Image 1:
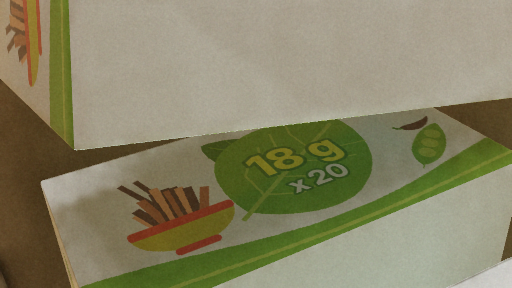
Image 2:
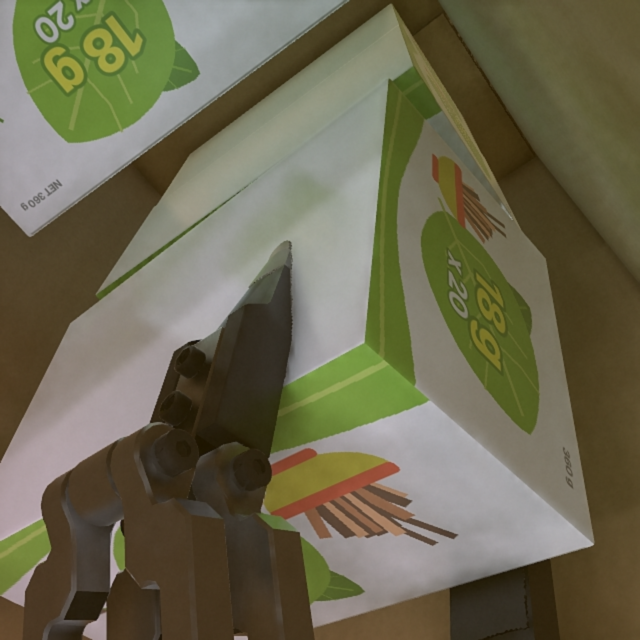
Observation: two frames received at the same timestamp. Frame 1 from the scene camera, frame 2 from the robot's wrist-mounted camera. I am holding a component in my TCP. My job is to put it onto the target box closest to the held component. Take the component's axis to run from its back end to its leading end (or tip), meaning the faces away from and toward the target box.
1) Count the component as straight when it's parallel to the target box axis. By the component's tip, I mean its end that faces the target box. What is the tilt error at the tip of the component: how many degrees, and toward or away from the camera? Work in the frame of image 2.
15° toward the camera
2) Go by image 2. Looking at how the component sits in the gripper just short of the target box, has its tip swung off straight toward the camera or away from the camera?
Its tip has swung 15° toward the camera.
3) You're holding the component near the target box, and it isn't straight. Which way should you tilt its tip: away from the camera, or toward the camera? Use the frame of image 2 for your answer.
away
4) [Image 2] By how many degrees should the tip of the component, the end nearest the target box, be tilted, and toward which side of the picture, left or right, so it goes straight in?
2° to the left
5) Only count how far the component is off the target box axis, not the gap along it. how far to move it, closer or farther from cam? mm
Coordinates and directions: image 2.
farther, 6.6 mm
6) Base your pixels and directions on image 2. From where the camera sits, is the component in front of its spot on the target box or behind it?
in front
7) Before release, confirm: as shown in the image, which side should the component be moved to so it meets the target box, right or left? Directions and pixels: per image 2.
Right
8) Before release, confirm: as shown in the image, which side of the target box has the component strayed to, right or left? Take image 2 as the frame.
Left
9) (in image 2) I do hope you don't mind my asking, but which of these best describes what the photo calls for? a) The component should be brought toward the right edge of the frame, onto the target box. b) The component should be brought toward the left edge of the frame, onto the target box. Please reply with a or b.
a
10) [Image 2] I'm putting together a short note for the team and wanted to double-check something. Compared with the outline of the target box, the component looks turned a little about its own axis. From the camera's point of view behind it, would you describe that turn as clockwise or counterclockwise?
Counterclockwise
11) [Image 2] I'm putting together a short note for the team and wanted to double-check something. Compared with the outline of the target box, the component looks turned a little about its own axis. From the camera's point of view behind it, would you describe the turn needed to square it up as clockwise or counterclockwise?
Clockwise
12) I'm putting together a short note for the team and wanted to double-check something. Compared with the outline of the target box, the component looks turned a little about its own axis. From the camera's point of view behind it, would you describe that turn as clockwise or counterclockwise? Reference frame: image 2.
Counterclockwise
